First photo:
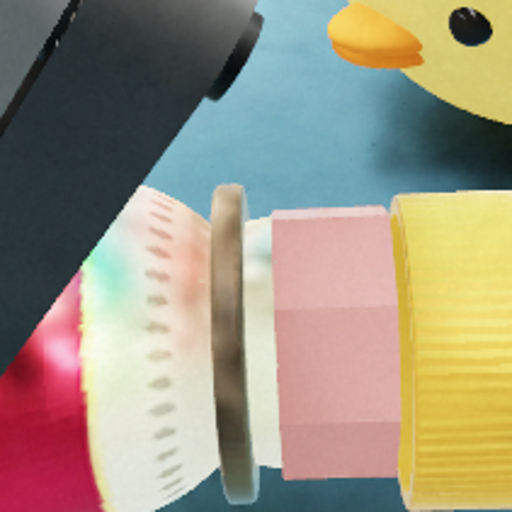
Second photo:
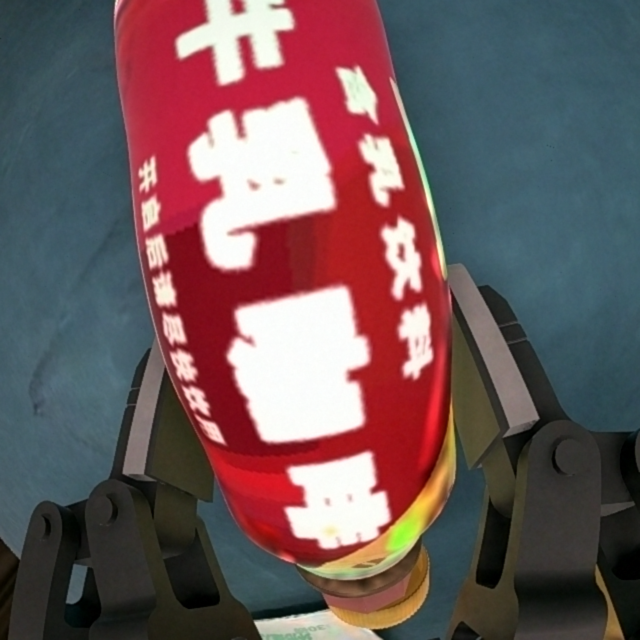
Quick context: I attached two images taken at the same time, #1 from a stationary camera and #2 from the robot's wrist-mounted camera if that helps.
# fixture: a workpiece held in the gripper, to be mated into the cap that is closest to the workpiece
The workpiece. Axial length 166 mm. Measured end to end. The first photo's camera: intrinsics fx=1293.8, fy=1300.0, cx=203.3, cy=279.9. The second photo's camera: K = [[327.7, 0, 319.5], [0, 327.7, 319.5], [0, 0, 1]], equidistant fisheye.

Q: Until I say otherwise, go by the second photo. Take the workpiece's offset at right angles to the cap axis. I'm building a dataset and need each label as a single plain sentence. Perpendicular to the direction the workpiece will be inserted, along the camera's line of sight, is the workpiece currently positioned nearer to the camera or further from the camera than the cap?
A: It is positioned nearer to the camera.

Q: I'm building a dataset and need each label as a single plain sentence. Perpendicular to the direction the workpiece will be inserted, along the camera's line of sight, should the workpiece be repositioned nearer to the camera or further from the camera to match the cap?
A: It should be repositioned further from the camera.

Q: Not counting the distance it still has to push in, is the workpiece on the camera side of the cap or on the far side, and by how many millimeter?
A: On the camera side, 3 mm.

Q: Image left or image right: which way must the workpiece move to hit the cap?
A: Image right

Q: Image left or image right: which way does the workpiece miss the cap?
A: Image left
